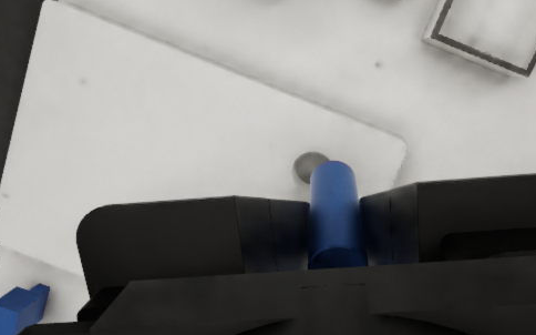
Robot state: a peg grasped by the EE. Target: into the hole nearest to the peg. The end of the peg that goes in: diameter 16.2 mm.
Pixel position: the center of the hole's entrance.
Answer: (312, 172)
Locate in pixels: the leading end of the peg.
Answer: (333, 180)
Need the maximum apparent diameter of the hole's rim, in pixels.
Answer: 42 px
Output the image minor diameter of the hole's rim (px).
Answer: 41 px
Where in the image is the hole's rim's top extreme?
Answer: (312, 151)
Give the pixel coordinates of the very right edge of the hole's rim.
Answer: (333, 172)
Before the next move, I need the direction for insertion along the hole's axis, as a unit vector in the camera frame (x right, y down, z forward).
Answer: [0.05, -0.24, 0.97]
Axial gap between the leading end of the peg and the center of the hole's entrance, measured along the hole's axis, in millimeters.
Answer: Can't tell exactly from nearly end-on: about 15 to 35 mm. A side view would help.
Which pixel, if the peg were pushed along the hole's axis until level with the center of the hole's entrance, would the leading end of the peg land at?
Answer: (333, 168)
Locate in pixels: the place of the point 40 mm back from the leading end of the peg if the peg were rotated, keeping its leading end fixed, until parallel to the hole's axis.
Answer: (331, 213)
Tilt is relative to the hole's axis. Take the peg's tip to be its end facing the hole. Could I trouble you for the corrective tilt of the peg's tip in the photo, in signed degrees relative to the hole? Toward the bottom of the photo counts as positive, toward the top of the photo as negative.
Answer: +15°
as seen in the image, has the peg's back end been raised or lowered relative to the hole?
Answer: it's been lowered.
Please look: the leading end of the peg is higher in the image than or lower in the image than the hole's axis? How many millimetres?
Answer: Higher, 2.0 mm
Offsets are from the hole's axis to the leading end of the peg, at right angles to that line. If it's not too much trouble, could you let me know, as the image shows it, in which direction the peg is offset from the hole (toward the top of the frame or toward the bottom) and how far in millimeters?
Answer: Toward the top of the frame, 2.0 mm
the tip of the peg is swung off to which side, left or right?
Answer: left
